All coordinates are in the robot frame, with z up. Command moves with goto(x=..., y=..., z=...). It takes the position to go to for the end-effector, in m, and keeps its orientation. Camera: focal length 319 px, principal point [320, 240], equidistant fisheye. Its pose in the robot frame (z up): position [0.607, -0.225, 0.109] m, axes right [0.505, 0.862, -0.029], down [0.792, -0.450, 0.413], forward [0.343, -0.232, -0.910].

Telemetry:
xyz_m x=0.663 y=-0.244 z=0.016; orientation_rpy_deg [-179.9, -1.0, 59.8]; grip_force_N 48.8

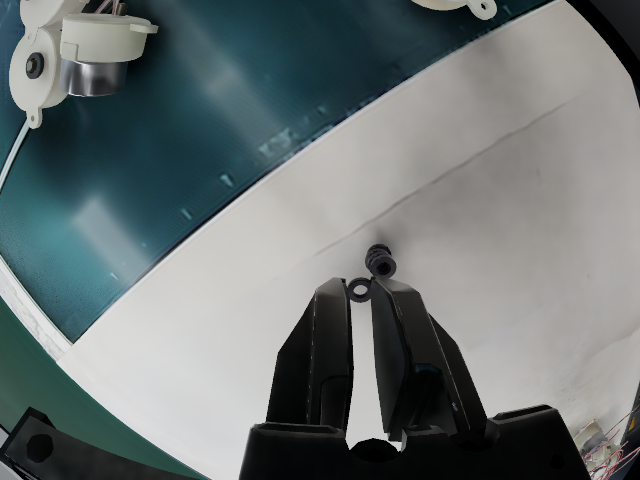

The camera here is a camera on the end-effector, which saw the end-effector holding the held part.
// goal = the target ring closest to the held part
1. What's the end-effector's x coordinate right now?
0.663 m
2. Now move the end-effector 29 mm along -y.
goto(x=0.663, y=-0.273, z=0.016)
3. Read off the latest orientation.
[-179.9, -1.0, 59.8]
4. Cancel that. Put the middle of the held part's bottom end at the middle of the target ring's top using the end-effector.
goto(x=0.663, y=-0.234, z=0.011)
